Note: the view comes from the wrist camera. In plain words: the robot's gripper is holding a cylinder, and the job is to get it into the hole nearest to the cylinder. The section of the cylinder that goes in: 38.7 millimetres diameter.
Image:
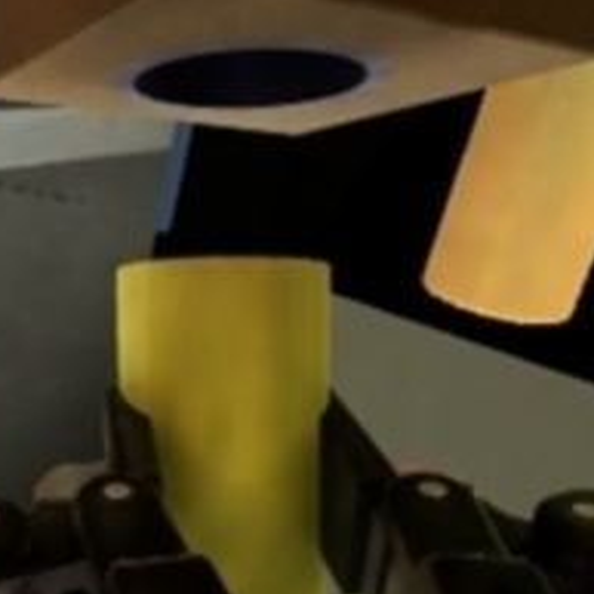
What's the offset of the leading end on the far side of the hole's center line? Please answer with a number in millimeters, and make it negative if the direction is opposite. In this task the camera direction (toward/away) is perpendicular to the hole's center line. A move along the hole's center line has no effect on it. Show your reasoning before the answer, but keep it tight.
Leading end at [221, 267], hole at [247, 82]
Gap along the axis ≈ 32.7 mm
Pushed straight in, it lands at [226, 83]
Its miss has a component of 0.4 px to the far side
Scale that way ≈ 1.39 px/mm
Offset = 0.4 / 1.39 = 0.3 mm
=> 0.3
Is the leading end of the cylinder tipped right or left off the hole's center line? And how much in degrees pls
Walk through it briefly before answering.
Leading end at [221, 267]
50 mm back along its center line: [217, 538]
If it were straight, that would be at [213, 535]
The difference has a component of 4.8 px right
At about 5.46 px/mm, that's 4.8 / 5.46 = 0.9 mm
Its rear end leans asin(0.9 / 50) = 1° that way, so its leading end points left
=> 1° left
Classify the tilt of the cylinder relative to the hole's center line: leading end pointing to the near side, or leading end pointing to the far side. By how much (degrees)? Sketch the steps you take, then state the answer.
If it were straight, the cylinder would be seen about 88° from end-on
It's seen about 85° from end-on
Its rear end leans 88 - 85 = 3° to the near side, so its leading end points to the far side
=> 3° to the far side
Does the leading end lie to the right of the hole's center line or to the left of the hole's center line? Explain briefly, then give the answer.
Leading end at [221, 267], hole at [247, 82]
Gap along the axis ≈ 32.7 mm
Pushed straight in, it lands at [226, 83]
Its miss has a component of 21.5 px left
Scale that way ≈ 5.71 px/mm
Offset = 21.5 / 5.71 = 3.8 mm
=> Left
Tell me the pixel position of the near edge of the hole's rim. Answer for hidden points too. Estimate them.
[250, 48]
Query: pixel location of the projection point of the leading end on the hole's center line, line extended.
[242, 267]
